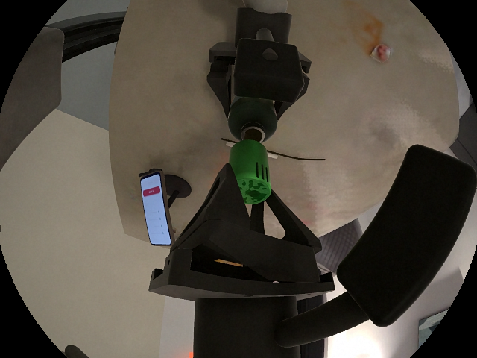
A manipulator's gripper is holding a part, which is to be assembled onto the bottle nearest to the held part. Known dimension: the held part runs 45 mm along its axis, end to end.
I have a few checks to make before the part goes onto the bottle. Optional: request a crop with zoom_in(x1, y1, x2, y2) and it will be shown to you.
zoom_in(210, 110, 320, 220)
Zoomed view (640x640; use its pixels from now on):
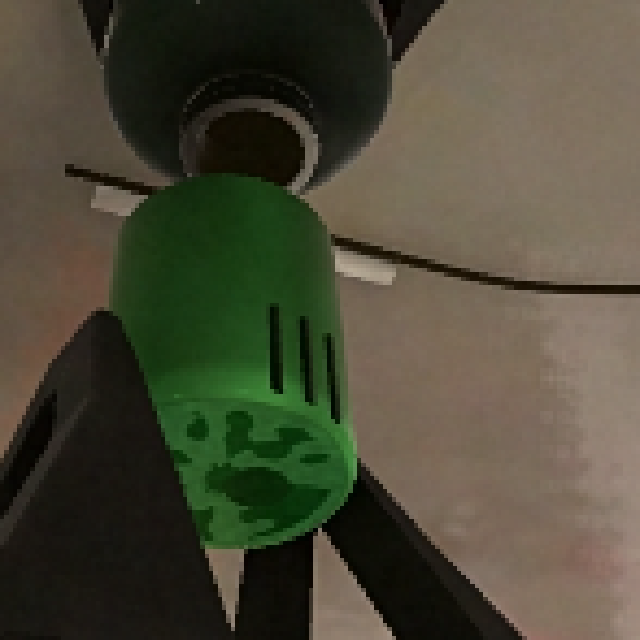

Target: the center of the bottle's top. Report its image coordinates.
(249, 157)

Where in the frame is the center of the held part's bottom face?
(223, 261)

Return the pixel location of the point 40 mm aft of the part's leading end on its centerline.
(222, 451)

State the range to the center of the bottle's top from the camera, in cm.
18.6 cm

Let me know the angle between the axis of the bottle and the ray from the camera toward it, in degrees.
35.1°

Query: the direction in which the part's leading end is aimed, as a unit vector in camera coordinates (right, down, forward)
[0.05, -0.76, 0.65]

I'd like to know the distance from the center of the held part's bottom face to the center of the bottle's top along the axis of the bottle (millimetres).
27.6 mm

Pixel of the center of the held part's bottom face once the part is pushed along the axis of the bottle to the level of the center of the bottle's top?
(225, 165)

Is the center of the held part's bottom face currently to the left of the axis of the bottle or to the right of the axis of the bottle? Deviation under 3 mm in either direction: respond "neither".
Left

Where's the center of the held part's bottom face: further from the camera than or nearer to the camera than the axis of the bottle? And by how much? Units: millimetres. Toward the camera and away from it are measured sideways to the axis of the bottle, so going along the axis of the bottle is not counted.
Further, 1.7 mm

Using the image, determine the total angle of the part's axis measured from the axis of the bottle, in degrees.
0.5°
